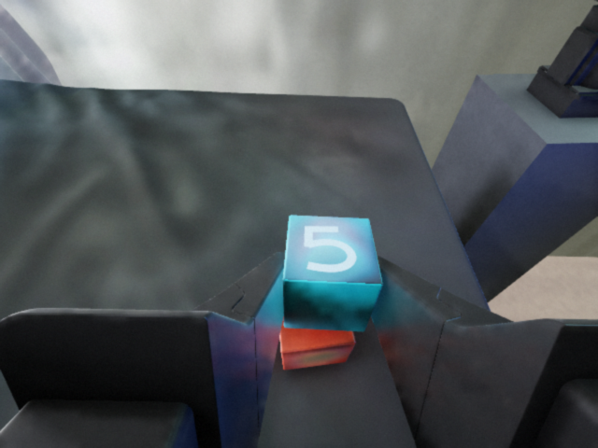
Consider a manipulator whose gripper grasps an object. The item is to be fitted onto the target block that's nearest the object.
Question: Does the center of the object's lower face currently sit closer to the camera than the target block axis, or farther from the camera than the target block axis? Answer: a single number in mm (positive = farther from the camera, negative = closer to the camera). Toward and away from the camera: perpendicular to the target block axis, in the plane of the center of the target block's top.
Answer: 4

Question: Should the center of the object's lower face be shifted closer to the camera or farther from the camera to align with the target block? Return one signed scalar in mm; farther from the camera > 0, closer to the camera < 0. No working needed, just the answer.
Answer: -4

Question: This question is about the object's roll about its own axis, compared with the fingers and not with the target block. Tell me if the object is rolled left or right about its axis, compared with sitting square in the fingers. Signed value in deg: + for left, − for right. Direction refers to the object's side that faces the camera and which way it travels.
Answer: 2

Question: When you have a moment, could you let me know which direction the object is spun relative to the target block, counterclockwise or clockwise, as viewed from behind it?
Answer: Clockwise

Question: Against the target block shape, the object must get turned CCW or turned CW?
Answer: CCW

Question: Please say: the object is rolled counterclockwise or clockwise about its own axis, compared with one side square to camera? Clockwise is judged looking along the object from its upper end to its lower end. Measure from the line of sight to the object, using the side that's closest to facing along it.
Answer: counterclockwise

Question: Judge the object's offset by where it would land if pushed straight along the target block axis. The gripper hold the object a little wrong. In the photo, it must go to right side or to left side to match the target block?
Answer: Left side

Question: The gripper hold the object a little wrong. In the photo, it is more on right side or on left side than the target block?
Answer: Right side

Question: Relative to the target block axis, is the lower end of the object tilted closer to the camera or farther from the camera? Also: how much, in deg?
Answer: closer, 8°

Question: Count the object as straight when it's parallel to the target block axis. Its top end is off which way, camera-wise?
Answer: Away from the camera.
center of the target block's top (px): (313, 311)
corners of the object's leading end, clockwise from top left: (288, 264), (356, 267), (365, 332), (283, 328)
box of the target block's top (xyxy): [275, 276, 357, 353]
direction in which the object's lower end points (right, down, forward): [-0.03, 0.73, 0.68]
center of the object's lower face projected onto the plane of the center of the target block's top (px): (321, 304)
